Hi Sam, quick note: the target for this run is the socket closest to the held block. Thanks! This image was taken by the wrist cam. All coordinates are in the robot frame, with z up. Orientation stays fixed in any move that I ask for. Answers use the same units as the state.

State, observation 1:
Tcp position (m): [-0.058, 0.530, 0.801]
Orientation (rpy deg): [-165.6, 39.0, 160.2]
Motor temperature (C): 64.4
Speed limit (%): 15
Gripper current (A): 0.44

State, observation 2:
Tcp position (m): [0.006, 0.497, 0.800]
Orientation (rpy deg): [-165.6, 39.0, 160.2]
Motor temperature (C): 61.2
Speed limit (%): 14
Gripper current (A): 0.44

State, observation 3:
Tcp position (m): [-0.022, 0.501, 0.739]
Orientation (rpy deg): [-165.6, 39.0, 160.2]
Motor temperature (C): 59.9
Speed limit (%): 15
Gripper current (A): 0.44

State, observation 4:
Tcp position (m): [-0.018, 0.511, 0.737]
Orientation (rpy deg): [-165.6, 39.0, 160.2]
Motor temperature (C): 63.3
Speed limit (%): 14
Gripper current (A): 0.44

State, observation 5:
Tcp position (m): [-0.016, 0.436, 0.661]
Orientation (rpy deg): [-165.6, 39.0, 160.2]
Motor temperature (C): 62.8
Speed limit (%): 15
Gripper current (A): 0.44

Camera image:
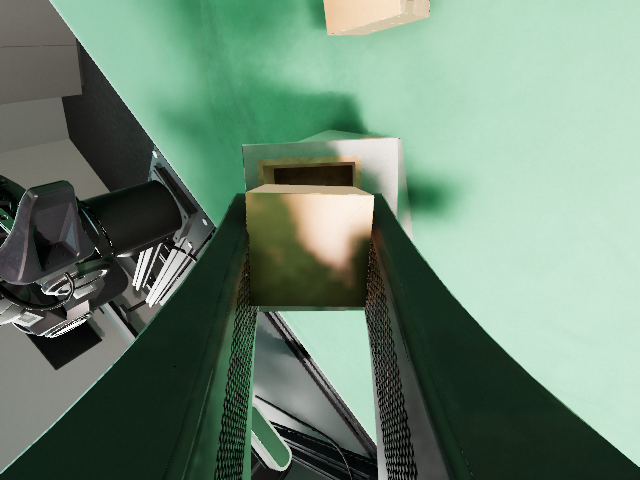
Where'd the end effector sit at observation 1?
[-0.058, 0.530, 0.801]
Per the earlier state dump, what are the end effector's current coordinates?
[-0.016, 0.436, 0.661]
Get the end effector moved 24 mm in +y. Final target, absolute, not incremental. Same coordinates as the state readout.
[-0.016, 0.460, 0.661]
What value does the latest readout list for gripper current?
0.44 A
